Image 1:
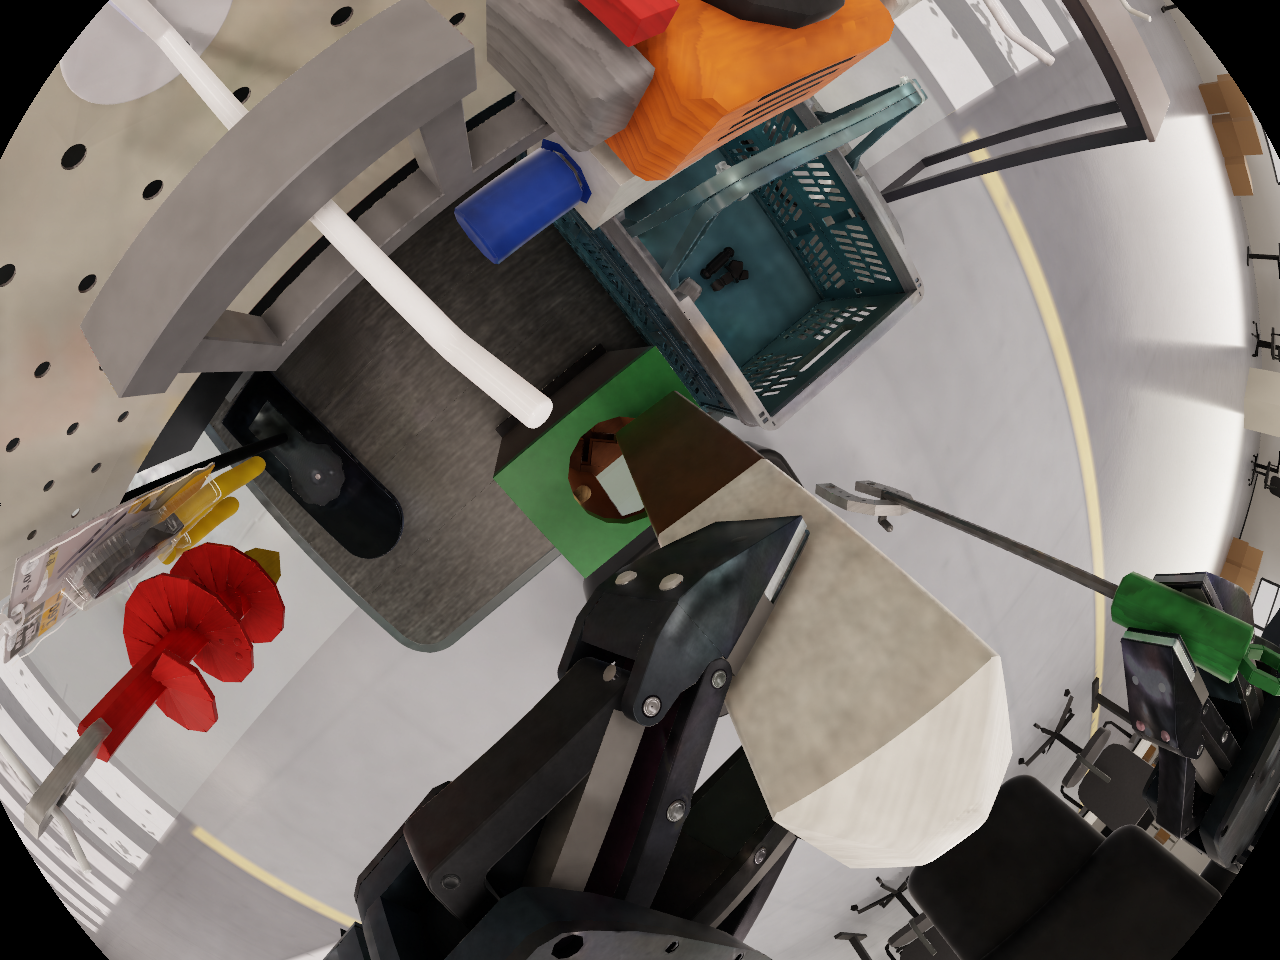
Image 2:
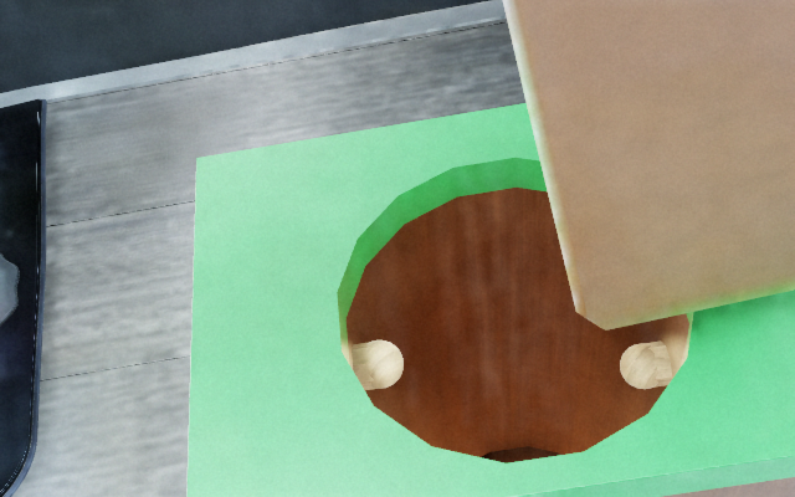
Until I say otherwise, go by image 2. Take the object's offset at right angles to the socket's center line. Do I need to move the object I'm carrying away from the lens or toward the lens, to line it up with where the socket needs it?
I need to move it toward the lens.
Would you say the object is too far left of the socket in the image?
No
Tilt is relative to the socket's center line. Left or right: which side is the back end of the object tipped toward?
Left
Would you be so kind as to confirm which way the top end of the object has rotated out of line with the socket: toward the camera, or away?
Toward
